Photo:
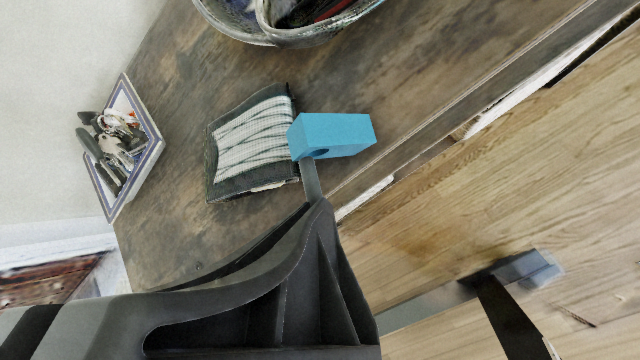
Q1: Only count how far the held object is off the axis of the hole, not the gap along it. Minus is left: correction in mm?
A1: 9 mm
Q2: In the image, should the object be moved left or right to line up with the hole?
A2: Right
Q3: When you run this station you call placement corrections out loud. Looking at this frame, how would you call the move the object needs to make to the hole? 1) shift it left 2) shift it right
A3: 2
